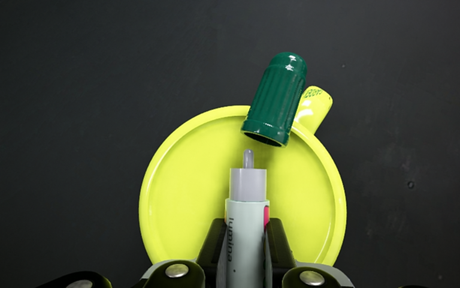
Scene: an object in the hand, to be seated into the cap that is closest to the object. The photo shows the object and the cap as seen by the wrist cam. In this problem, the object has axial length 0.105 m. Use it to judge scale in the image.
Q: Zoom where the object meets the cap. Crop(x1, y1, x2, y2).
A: crop(120, 68, 340, 288)
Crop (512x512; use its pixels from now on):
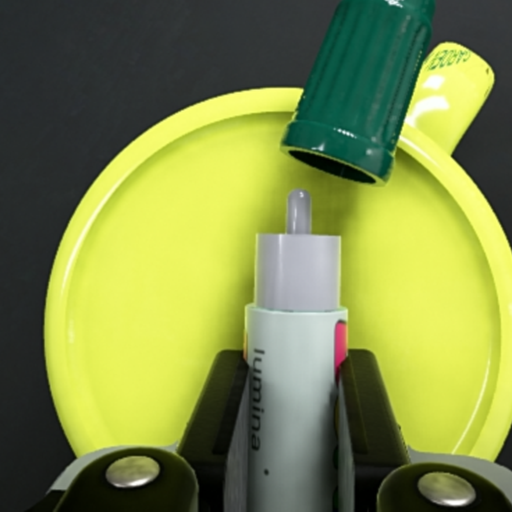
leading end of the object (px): (299, 188)
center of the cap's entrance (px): (331, 167)
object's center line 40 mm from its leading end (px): (295, 446)
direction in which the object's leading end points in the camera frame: [0.02, -0.99, 0.11]
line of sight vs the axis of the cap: 81°
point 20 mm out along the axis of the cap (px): (289, 285)
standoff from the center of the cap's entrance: 4.9 mm
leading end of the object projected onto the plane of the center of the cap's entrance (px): (309, 159)
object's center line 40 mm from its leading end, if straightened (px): (212, 429)
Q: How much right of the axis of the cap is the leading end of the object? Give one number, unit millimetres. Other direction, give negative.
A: -3.7
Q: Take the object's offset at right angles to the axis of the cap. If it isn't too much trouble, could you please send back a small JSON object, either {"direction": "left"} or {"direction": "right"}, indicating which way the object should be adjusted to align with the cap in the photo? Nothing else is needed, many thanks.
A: {"direction": "right"}
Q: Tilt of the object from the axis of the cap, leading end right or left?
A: left
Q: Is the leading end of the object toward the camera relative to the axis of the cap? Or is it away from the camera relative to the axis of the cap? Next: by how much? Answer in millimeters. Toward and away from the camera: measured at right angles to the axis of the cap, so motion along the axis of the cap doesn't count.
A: away, 0.6 mm
